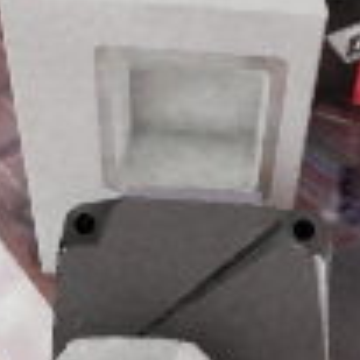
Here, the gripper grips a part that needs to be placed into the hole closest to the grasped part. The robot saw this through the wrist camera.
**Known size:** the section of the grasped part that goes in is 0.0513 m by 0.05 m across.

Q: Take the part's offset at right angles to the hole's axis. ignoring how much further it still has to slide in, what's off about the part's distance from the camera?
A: it's too far
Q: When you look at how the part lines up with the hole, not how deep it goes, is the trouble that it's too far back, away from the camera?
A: Yes
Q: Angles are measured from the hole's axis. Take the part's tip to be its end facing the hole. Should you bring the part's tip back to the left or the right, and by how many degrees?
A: The right, 4°
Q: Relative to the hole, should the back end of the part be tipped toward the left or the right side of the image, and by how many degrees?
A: Toward the left side, 4 degrees
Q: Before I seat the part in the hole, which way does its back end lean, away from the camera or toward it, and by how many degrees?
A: Away from the camera, by 5 degrees.
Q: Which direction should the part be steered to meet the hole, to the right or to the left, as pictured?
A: It should be steered to the left.
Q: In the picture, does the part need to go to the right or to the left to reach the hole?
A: It needs to go to the left.
